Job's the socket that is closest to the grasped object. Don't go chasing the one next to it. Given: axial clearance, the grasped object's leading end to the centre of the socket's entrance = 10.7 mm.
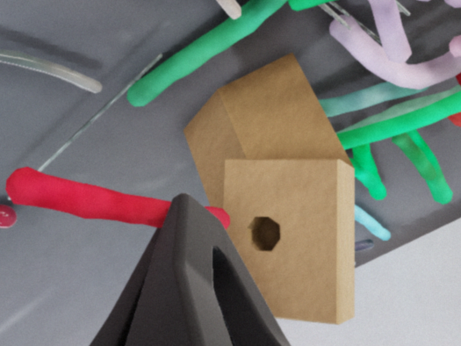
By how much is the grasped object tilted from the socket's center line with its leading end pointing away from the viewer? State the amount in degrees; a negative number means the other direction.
-10

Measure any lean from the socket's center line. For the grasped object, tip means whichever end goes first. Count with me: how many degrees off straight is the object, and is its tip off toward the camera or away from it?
10 degrees, toward the camera.

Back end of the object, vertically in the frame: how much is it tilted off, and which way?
2°, up

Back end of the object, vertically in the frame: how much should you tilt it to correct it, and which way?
2°, down

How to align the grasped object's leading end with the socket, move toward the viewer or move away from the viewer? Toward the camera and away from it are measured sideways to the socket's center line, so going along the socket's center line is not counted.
Toward

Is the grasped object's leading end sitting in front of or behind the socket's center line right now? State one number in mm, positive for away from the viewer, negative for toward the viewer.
7
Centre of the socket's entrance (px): [263, 233]
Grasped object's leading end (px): [223, 220]
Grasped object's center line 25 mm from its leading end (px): [167, 210]
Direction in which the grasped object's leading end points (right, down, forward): [0.57, 0.23, 0.79]
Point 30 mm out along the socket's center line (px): [223, 230]
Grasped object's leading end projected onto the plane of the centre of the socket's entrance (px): [237, 222]
